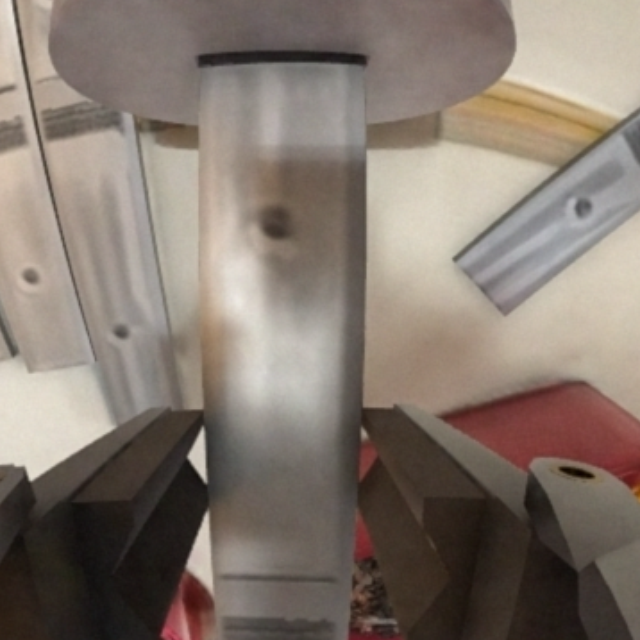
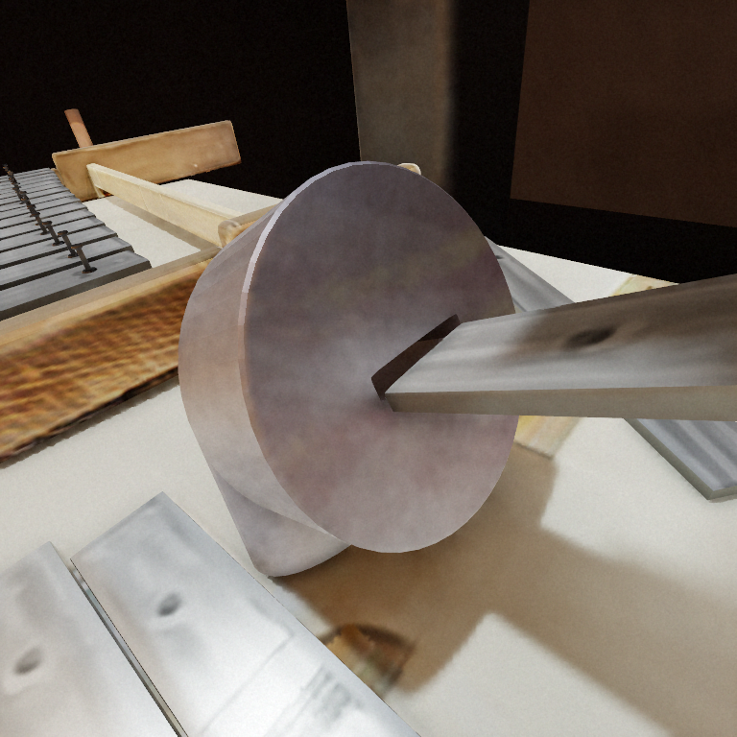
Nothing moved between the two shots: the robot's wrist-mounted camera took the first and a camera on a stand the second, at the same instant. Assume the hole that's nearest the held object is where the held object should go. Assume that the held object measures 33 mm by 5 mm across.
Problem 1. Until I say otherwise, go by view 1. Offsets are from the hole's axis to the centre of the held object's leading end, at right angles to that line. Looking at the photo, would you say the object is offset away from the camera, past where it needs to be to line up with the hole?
Yes
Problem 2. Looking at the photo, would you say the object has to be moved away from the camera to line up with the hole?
No
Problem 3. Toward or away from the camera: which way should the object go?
Toward the camera
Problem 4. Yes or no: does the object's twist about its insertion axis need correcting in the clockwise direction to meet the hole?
Yes
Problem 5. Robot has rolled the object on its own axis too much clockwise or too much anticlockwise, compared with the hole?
anticlockwise
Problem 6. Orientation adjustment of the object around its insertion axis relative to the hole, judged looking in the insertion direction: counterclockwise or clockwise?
clockwise
